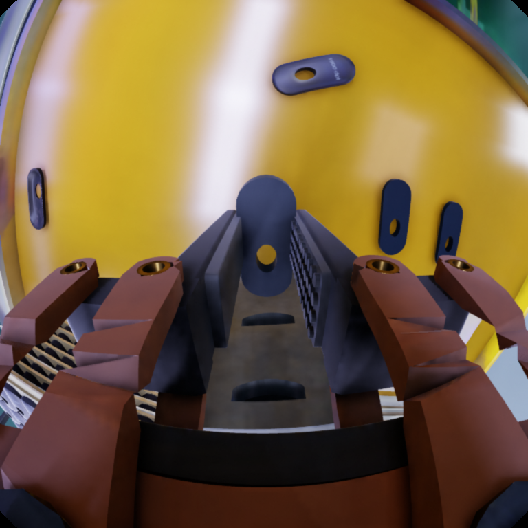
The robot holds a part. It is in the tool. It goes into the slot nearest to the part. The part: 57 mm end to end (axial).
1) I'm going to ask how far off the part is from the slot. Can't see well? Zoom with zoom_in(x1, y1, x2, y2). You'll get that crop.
zoom_in(180, 110, 440, 370)
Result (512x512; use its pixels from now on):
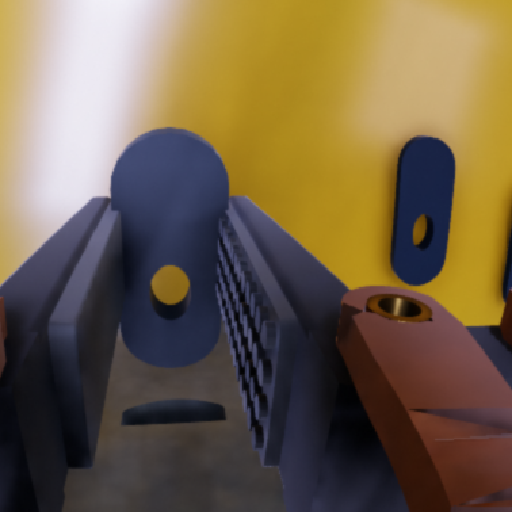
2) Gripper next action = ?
Swing the part's tail end 3 deg left and 10 deg to the far side, pivoting on its leading end. Shift the part 2 mm to the far side. Then guide it straight in.
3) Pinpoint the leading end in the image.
[170, 360]
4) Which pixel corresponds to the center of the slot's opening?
[173, 410]
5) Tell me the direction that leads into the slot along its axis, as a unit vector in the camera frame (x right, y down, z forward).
[0.07, 0.91, 0.40]
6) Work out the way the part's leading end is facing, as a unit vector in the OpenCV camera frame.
[0.01, 0.83, 0.55]
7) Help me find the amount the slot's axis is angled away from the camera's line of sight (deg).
54 deg
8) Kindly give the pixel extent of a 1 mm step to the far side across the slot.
2.2
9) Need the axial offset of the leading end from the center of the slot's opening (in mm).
17 mm
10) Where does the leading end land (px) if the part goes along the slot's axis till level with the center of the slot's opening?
[174, 414]
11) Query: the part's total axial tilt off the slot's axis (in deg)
11 deg
